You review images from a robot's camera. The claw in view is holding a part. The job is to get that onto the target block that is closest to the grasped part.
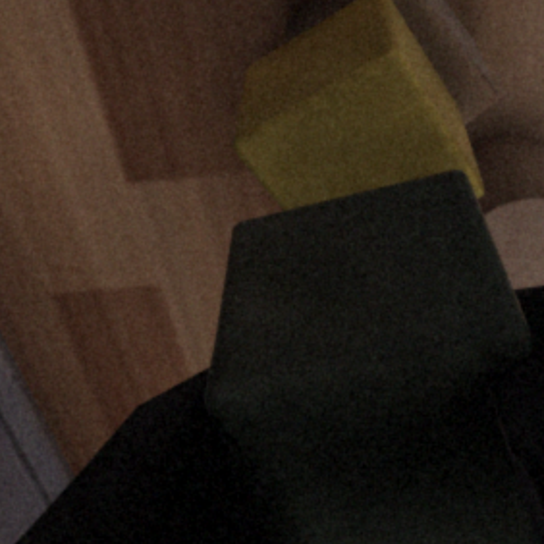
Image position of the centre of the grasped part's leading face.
(373, 296)

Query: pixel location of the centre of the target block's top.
(361, 172)

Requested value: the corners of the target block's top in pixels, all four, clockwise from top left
(227, 148), (395, 46), (489, 196), (334, 276)

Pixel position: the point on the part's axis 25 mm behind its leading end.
(391, 458)

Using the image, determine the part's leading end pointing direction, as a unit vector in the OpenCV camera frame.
[-0.04, -0.50, 0.86]

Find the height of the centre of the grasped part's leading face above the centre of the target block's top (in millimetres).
28.0 mm

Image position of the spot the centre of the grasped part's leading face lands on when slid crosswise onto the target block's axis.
(372, 295)

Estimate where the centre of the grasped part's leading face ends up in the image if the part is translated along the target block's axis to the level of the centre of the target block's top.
(362, 173)

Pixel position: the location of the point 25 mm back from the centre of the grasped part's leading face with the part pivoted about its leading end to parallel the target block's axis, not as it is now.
(389, 474)

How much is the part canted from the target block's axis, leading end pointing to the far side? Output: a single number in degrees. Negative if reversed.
+5

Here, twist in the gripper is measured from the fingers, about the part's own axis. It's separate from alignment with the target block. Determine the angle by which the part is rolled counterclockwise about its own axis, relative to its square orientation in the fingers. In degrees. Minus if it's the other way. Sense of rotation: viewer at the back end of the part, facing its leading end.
-6

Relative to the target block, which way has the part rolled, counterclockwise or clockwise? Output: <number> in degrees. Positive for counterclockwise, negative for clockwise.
-19
